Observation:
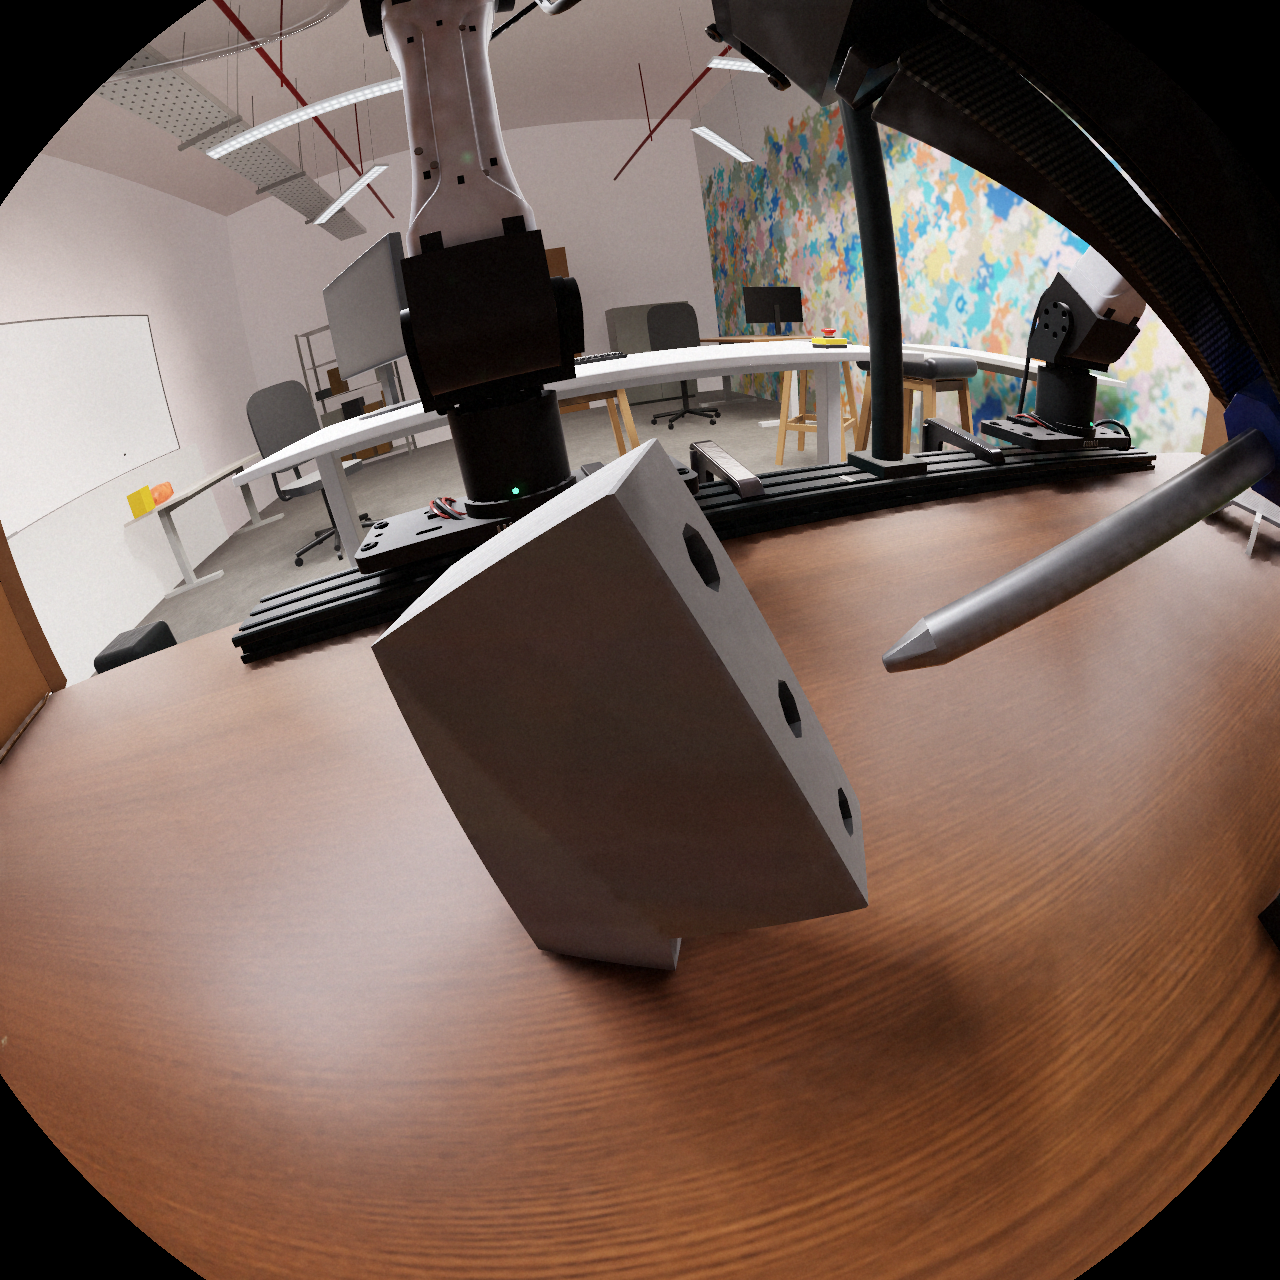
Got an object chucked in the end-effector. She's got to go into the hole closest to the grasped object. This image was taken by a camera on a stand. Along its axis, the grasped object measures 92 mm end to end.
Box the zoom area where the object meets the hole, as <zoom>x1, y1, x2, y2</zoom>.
<zoom>640, 380, 1070, 810</zoom>
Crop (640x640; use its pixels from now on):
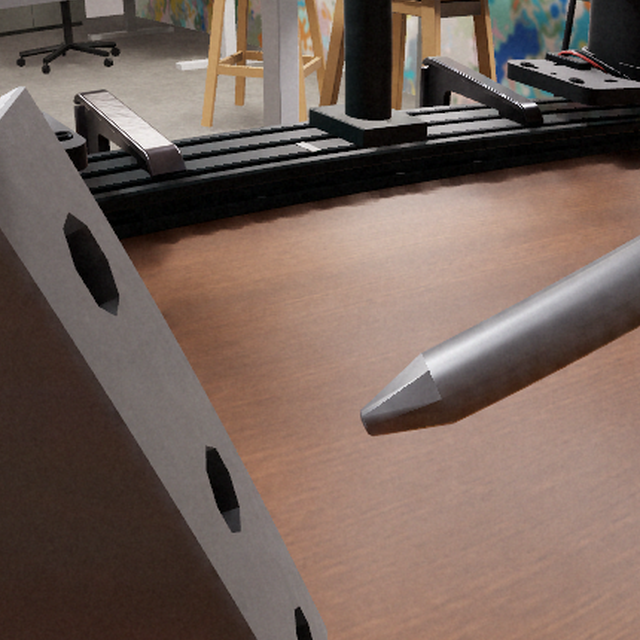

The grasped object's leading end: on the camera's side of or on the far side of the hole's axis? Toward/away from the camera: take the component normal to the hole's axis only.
Camera's side

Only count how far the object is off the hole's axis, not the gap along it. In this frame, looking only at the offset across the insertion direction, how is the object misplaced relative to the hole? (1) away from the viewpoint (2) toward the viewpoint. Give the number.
2

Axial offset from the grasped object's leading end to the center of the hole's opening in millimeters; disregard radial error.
15 mm

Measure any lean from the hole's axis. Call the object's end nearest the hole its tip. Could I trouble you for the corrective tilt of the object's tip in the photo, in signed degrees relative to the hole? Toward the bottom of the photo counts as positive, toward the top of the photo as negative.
-5°

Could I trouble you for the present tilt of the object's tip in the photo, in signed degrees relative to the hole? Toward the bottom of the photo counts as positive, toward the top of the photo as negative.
+5°

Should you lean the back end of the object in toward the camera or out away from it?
away

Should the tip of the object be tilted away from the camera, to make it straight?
No

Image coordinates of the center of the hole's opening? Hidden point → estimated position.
(223, 489)

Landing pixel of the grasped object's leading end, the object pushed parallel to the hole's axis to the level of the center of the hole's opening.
(210, 480)

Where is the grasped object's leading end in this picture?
(364, 424)

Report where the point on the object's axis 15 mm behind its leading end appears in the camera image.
(510, 351)
